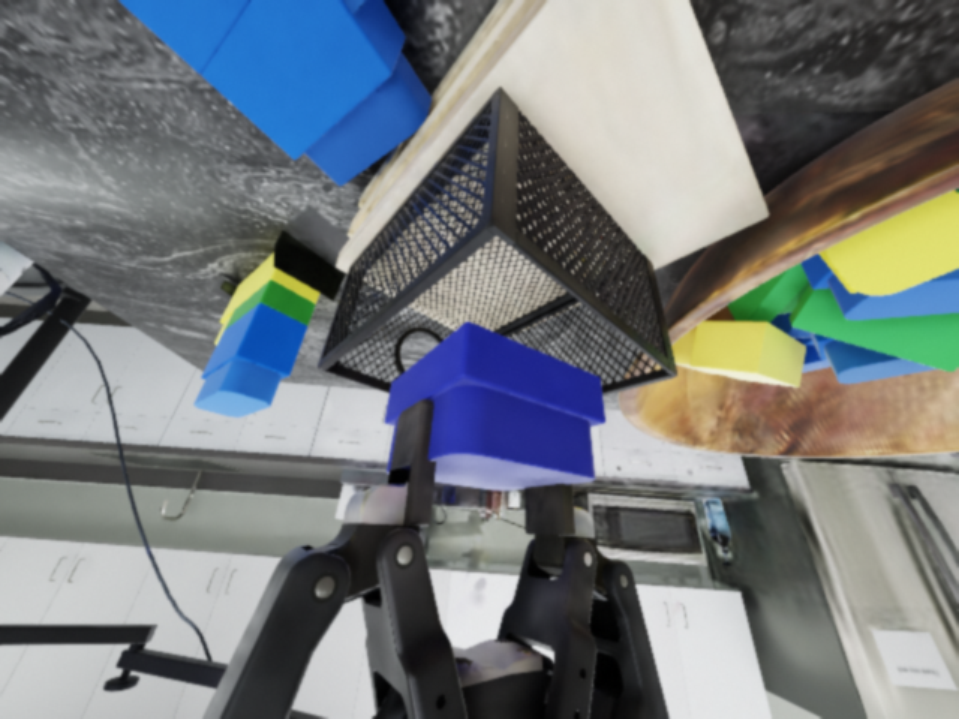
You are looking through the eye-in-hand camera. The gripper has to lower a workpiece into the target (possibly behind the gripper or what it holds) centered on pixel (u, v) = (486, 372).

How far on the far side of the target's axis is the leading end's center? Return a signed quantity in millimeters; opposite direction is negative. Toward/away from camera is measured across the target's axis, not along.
+6.4
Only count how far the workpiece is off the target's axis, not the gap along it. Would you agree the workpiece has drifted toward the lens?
No
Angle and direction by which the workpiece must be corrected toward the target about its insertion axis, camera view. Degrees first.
8° clockwise
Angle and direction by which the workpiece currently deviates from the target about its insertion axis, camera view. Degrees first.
8° counterclockwise
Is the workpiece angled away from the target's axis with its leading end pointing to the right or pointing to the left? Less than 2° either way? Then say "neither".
neither
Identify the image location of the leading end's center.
[490, 380]
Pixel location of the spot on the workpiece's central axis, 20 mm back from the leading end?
[488, 426]
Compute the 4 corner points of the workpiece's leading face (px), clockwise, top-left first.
[390, 383], [467, 320], [602, 377], [503, 414]
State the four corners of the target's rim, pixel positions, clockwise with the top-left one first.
[324, 370], [496, 234], [671, 375], [483, 423]
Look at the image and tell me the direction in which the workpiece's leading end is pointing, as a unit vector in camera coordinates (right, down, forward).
[0.05, -0.88, 0.46]
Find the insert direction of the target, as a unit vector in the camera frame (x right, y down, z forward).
[0.07, -0.88, 0.47]
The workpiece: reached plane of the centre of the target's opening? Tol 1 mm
Yes
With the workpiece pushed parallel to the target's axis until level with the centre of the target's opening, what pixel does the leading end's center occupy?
[490, 379]
